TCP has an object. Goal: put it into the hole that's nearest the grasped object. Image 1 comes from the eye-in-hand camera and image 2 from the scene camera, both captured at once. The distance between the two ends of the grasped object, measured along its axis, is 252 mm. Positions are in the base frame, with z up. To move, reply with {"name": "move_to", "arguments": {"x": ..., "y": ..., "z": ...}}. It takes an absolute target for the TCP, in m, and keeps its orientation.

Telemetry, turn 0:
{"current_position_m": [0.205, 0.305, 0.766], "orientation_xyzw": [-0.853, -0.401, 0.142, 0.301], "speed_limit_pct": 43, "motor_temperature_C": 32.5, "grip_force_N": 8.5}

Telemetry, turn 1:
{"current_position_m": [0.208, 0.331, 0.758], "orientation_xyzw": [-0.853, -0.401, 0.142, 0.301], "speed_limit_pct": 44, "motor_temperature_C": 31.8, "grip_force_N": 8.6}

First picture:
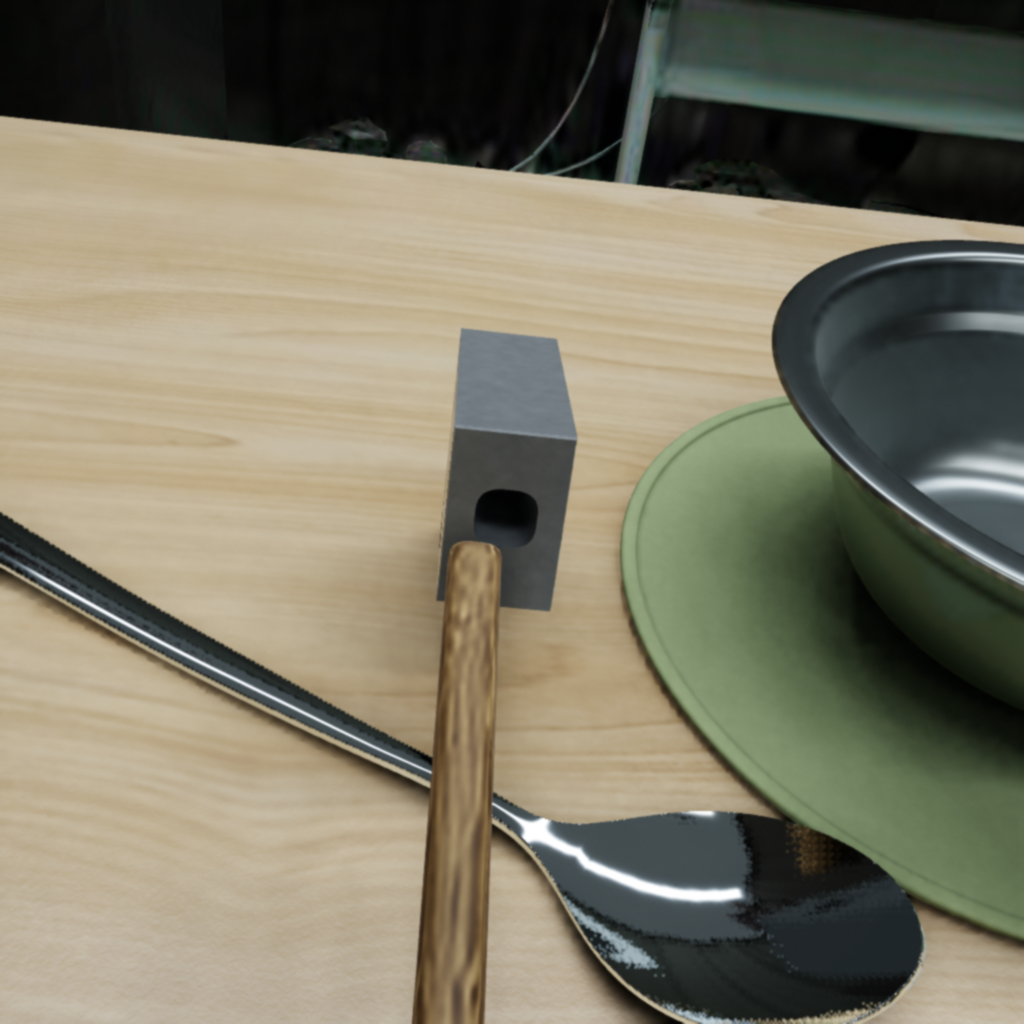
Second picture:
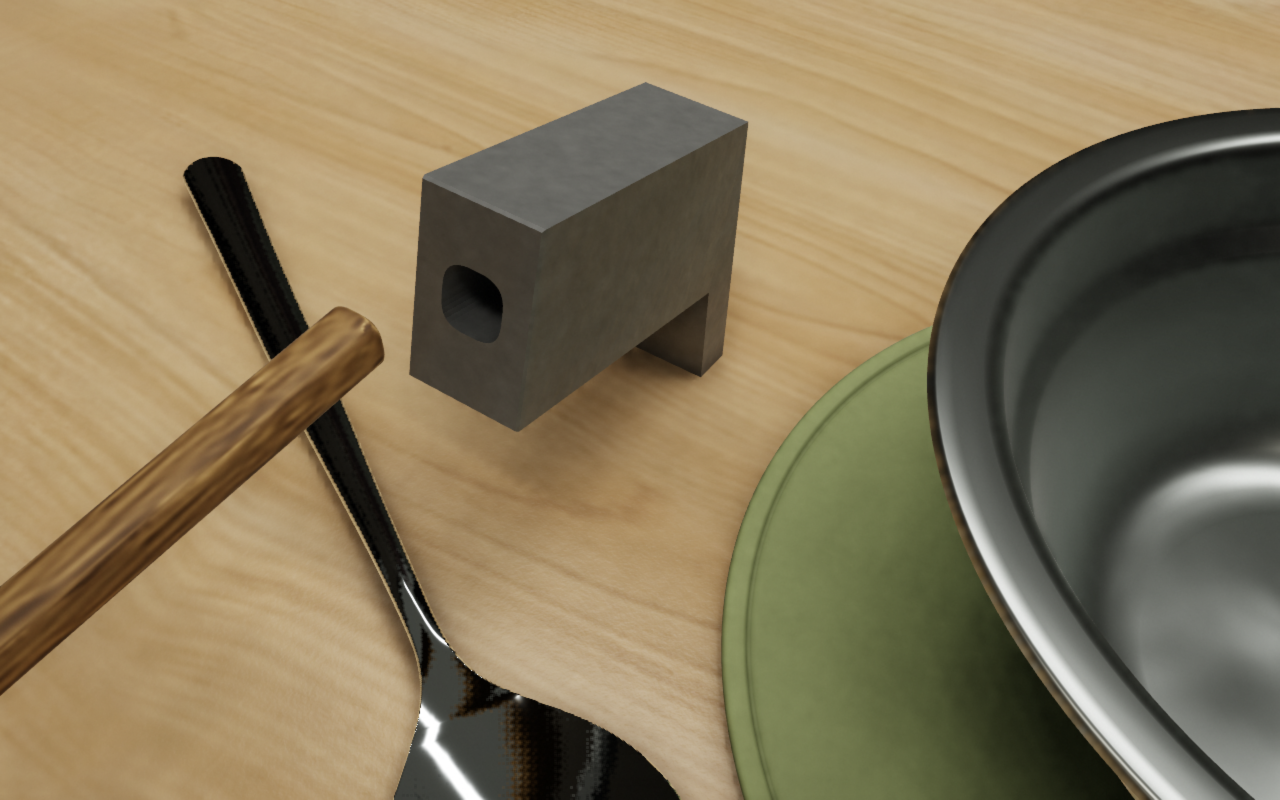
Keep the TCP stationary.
{"name": "move_to", "arguments": {"x": 0.208, "y": 0.331, "z": 0.758}}
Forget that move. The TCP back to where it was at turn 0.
{"name": "move_to", "arguments": {"x": 0.205, "y": 0.305, "z": 0.766}}
